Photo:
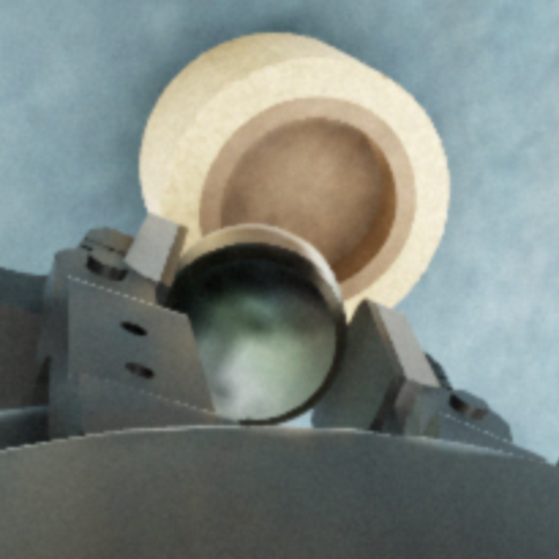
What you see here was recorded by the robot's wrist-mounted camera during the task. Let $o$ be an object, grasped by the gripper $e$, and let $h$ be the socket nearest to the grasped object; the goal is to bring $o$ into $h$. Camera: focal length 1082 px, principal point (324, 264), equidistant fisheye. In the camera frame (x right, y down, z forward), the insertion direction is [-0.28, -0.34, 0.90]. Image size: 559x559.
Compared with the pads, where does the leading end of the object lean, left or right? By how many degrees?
left, 1°

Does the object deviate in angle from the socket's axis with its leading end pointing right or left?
right

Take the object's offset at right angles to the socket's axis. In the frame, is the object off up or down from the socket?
down

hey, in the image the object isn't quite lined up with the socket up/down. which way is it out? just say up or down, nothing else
down
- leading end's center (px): (250, 313)
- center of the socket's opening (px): (310, 207)
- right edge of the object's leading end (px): (342, 309)
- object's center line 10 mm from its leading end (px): (250, 334)
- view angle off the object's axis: 18°
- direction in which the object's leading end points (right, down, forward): [-0.08, -0.27, 0.96]
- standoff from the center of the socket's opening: 15.4 mm
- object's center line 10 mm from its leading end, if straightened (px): (264, 338)
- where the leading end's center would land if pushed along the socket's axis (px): (231, 279)
